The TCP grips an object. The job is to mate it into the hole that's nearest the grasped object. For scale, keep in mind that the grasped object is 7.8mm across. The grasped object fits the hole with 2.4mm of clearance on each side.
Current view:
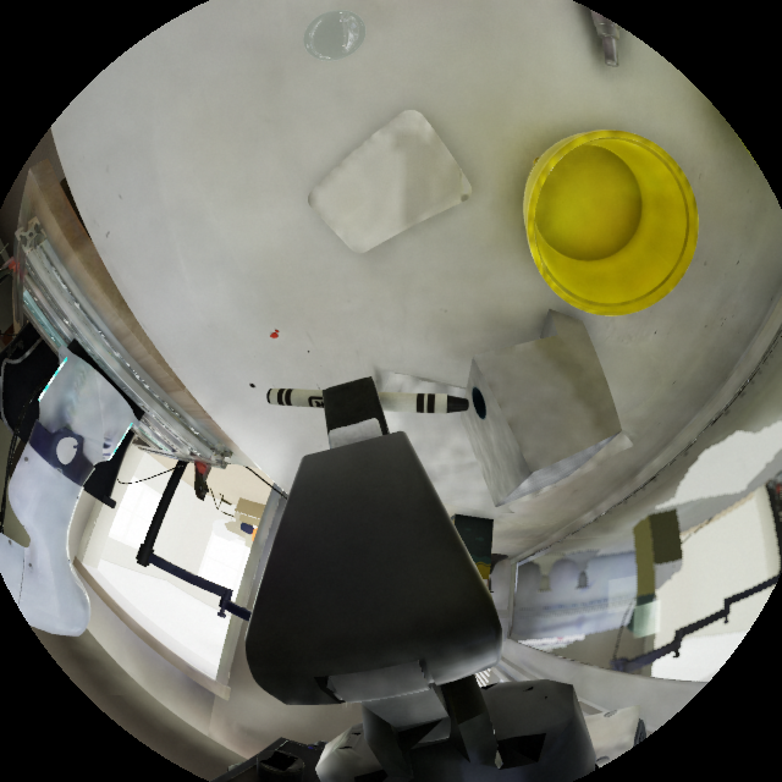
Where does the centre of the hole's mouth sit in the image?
(478, 403)

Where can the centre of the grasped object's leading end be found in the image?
(468, 404)

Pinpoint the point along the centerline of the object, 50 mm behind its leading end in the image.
(347, 400)

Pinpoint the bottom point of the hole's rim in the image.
(483, 419)

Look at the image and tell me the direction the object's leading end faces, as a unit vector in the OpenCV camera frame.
[0.98, 0.03, -0.19]

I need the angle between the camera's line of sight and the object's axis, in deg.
86 deg

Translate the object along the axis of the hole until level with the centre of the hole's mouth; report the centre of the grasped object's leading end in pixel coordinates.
(474, 403)

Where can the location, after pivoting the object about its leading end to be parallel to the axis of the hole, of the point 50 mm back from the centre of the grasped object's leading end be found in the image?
(344, 438)

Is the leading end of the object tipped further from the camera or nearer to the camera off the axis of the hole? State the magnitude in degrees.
nearer, 13 deg

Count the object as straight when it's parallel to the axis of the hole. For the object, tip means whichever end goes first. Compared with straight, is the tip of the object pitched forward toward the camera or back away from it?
The tip is pitched forward toward the camera.

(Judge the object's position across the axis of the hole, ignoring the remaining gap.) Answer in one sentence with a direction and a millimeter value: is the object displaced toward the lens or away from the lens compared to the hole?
It is displaced 5 mm away from the lens.

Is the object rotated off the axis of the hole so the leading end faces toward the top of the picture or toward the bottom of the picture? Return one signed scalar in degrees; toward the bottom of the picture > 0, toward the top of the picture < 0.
18

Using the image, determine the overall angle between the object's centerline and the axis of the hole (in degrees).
22 deg
